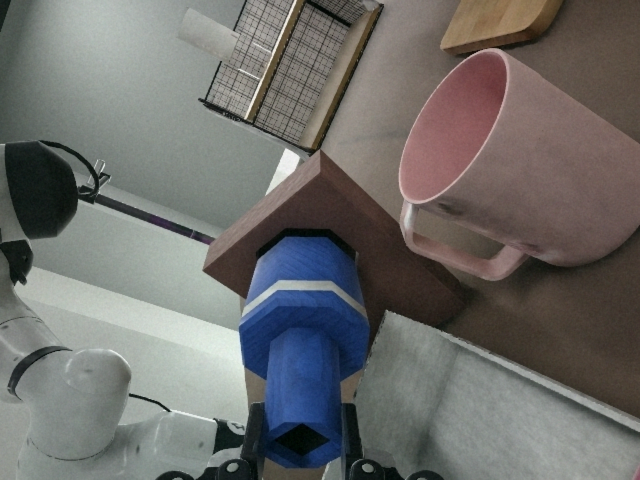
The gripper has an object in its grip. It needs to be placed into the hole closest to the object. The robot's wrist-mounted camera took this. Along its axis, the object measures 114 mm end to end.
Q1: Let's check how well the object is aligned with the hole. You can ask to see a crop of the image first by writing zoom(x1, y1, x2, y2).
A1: zoom(50, 110, 420, 480)
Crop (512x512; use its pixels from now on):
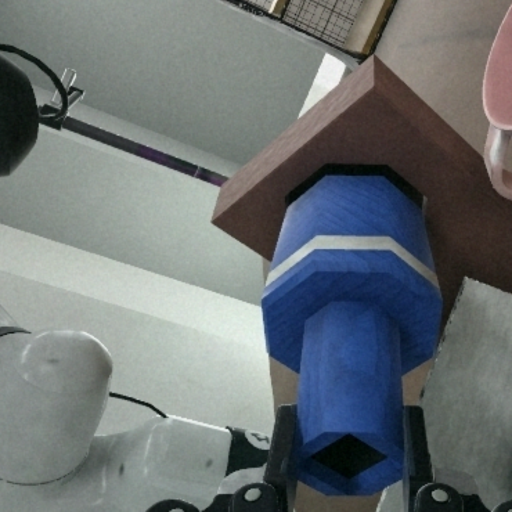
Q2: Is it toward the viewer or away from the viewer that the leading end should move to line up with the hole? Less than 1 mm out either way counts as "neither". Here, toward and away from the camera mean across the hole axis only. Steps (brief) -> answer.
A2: Leading end at (354, 229), hole at (355, 218)
Gap along the axis ≈ 3.4 mm
Pushed straight in, it lands at (354, 224)
Its miss has a component of 5.3 px away from the viewer
Scale that way ≈ 1.62 px/mm
Offset = 5.3 / 1.62 = 3.3 mm
So: Toward
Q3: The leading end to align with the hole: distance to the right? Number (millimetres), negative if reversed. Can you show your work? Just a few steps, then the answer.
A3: Leading end at (354, 229), hole at (355, 218)
Gap along the axis ≈ 3.4 mm
Pushed straight in, it lands at (354, 224)
Its miss has a component of 1.3 px to the left
Scale that way ≈ 2.19 px/mm
Offset = 1.3 / 2.19 = 0.6 mm
So: +0.6
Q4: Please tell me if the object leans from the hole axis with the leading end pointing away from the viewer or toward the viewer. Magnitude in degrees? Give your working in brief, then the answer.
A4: If it were straight, the object would be seen about 43° from end-on
It's seen about 39° from end-on
Its tail end leans 43 - 39 = 4° toward the viewer, so its leading end points away from the viewer
So: 4° away
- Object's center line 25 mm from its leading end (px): (353, 266)
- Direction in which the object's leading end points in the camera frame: [-0.01, -0.56, 0.83]
